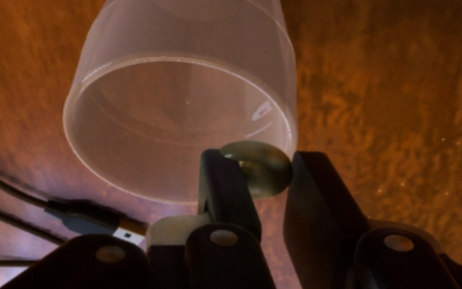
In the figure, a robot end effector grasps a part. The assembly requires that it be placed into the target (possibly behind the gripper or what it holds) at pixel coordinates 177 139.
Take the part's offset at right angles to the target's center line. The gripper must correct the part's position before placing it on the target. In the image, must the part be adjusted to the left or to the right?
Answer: To the left
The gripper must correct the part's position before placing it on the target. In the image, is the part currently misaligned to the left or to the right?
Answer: To the right
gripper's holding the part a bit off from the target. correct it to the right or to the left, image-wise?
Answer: to the left
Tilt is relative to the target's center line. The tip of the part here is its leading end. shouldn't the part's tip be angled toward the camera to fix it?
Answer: no
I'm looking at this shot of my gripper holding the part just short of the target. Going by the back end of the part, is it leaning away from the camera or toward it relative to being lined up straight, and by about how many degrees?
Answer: Away from the camera, 7.3°
